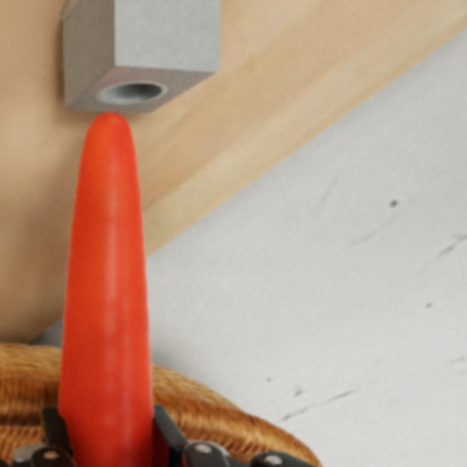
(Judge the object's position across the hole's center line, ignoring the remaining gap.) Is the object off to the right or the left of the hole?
It's off to the left.

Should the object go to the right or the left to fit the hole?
It should go to the right.

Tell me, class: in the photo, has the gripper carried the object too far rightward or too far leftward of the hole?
It has carried it too far leftward.

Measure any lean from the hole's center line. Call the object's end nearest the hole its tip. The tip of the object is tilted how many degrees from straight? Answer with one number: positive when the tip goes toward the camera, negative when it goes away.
+7°

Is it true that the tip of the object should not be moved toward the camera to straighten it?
Yes

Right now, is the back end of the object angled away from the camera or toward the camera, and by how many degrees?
Away from the camera, 7 degrees

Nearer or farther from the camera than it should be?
nearer
